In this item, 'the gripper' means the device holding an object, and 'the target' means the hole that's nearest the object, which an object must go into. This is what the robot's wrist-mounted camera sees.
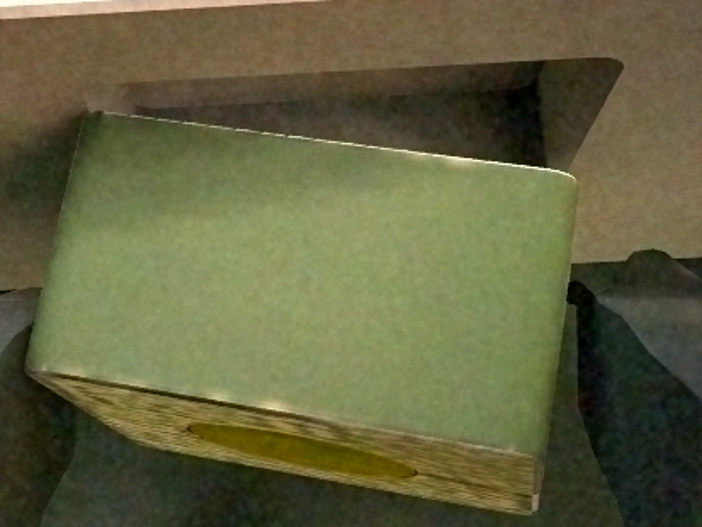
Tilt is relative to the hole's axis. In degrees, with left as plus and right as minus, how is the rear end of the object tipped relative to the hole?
+14°
